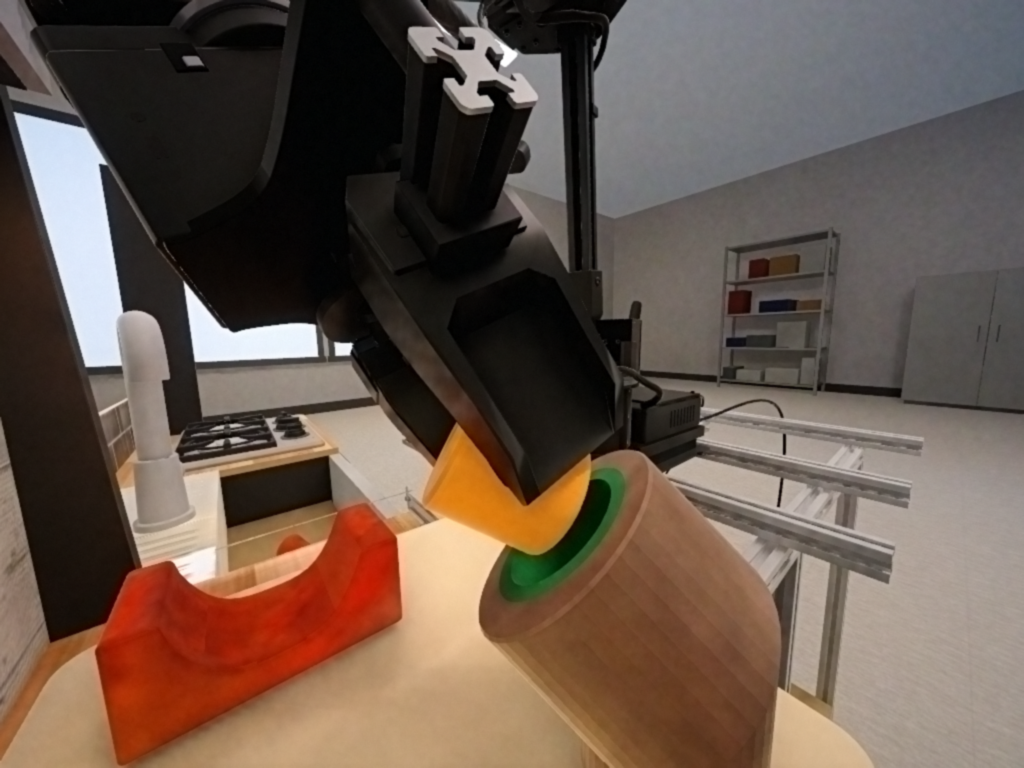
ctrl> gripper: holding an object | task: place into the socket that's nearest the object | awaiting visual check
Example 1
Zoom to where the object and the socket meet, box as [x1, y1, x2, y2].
[410, 340, 780, 710]
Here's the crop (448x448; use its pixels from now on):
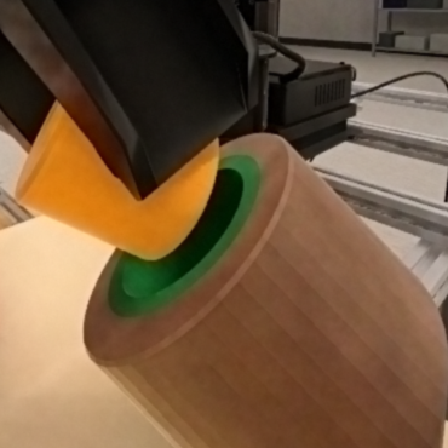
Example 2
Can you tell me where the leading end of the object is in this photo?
(176, 186)
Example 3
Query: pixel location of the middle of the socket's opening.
(180, 228)
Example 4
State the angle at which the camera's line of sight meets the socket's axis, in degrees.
70 degrees
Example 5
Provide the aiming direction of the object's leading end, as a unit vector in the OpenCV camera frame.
[0.87, 0.46, 0.16]
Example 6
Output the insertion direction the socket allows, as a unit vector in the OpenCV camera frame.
[0.69, 0.72, -0.01]
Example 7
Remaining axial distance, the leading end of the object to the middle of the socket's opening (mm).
4.8 mm
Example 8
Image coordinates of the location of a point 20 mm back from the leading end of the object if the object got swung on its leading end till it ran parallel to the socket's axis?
(98, 104)
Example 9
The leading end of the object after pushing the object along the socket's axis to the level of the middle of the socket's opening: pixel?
(195, 206)
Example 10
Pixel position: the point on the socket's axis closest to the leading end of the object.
(160, 207)
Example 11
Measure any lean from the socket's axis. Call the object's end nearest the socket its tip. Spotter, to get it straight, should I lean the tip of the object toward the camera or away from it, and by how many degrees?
Toward the camera, 7°
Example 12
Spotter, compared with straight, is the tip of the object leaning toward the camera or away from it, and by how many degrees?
Away from the camera, 7°
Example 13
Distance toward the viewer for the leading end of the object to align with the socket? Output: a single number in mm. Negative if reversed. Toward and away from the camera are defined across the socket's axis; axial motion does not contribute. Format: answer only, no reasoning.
+1.7
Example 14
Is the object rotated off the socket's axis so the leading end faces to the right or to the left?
Right
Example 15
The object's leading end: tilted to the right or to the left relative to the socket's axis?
Right
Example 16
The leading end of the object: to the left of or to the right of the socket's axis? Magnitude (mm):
Right, 4.5 mm
